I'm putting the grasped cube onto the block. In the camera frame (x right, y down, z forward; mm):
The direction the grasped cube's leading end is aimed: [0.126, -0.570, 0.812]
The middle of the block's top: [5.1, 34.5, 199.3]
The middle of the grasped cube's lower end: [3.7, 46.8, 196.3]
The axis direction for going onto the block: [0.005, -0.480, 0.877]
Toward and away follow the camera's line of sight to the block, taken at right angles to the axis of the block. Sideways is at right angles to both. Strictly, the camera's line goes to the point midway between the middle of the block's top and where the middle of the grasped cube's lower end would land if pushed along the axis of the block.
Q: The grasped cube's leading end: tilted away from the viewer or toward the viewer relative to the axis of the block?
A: Toward
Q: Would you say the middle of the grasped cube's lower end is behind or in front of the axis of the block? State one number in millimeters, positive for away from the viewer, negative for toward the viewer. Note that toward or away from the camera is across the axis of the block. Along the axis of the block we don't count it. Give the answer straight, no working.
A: +9.3
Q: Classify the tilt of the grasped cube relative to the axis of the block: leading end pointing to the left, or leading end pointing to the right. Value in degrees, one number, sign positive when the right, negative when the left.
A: +7
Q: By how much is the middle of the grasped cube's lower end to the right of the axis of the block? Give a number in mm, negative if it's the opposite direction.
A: -1.6
